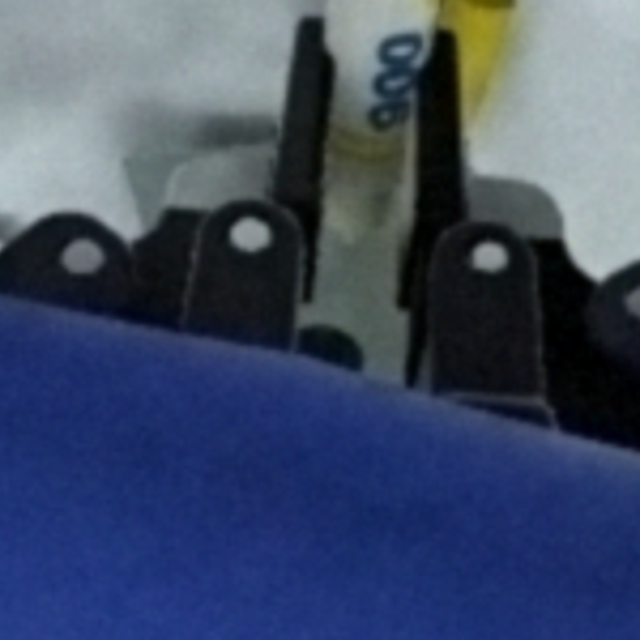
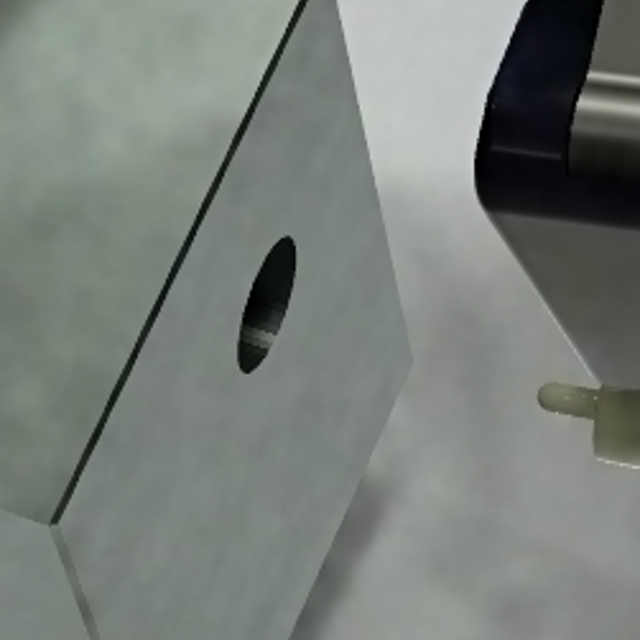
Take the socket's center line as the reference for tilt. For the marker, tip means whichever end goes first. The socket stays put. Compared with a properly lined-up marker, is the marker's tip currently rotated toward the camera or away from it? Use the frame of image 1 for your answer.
The tip is rotated 6.3° away from the camera.
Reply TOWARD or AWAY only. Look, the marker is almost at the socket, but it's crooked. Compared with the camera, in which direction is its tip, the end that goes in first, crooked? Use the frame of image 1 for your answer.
AWAY
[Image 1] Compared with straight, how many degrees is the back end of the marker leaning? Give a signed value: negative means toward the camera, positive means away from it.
-6.3°
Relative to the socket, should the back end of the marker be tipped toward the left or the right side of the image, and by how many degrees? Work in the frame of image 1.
Toward the right side, 3.9 degrees
